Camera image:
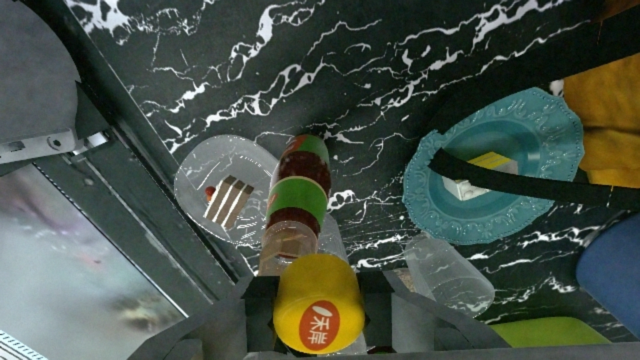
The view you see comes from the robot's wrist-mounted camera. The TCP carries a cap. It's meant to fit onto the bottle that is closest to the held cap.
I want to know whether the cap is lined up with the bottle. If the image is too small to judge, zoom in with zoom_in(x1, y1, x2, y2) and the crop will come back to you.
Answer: zoom_in(240, 140, 460, 360)
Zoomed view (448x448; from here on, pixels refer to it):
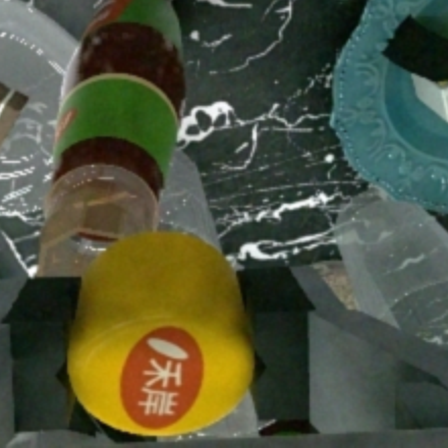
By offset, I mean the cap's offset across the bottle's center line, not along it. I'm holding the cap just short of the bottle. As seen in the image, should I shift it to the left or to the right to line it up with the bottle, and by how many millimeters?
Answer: To the left, 15 mm
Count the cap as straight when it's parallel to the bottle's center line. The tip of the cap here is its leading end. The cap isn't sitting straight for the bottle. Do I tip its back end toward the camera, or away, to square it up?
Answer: Away
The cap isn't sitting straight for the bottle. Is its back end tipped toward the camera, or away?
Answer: Toward
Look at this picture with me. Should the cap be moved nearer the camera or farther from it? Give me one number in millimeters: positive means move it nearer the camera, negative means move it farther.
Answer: -7 mm
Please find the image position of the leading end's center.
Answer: [160, 295]
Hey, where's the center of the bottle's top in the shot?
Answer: [91, 270]
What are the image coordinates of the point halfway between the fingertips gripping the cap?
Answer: [160, 303]
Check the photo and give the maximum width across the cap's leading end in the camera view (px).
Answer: 158
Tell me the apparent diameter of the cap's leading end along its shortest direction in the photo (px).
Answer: 122
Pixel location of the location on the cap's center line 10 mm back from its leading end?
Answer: [161, 340]
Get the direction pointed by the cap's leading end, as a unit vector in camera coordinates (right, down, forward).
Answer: [-0.02, -0.34, 0.94]
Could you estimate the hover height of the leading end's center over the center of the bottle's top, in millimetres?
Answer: 11
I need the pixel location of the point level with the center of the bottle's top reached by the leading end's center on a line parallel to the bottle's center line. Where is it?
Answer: [160, 252]
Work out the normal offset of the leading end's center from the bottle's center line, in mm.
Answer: 16
